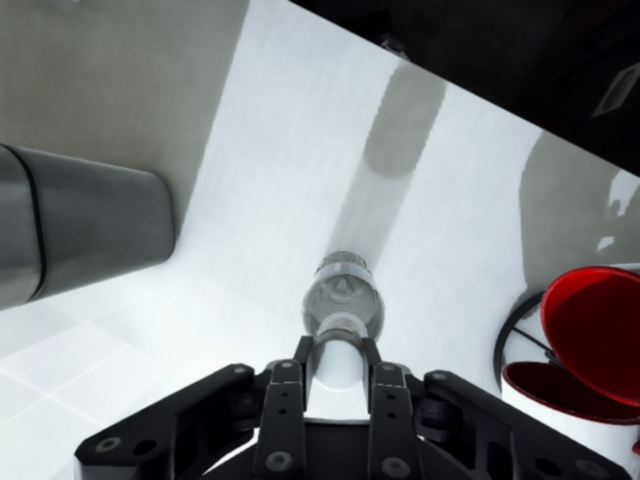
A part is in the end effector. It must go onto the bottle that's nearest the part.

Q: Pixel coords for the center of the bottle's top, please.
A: x=342, y=337
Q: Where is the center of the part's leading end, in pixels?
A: x=337, y=353
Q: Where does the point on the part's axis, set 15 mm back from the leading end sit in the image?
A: x=337, y=365
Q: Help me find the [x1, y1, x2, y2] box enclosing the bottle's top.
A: [317, 312, 367, 360]
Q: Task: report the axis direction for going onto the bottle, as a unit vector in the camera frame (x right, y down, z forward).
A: [0.08, -0.10, 0.99]
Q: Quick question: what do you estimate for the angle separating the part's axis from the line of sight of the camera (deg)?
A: 24°
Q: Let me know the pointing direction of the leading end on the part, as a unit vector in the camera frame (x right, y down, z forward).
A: [0.09, -0.05, 1.00]
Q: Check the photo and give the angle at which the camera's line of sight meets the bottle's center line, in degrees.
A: 24°
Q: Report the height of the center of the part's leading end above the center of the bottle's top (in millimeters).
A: 20.5 mm
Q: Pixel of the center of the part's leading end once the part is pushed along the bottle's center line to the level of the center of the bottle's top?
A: x=338, y=337
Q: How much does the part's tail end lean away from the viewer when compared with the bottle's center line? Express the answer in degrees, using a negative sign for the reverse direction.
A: -3
